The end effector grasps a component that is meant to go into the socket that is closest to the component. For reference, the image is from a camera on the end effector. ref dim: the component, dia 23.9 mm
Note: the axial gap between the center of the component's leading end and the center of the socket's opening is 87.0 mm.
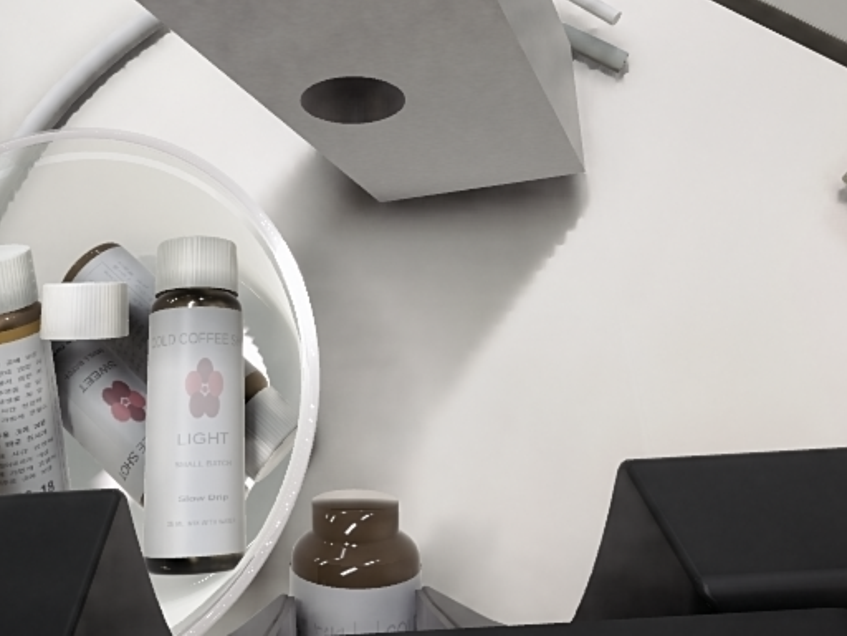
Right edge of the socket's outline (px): (405, 101)
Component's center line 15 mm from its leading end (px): (355, 587)
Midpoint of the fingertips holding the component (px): (350, 612)
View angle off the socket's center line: 63.3°
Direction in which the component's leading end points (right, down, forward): [0.00, -0.99, 0.12]
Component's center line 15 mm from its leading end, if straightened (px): (355, 592)
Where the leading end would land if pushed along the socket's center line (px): (353, 81)

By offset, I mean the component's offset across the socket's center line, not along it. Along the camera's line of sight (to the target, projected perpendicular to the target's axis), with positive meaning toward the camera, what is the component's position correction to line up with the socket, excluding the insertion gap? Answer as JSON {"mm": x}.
{"mm": -10.0}

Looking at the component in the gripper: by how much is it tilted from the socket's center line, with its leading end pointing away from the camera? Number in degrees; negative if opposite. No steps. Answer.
-16.0

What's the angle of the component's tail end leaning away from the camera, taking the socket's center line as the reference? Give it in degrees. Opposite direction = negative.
16.0
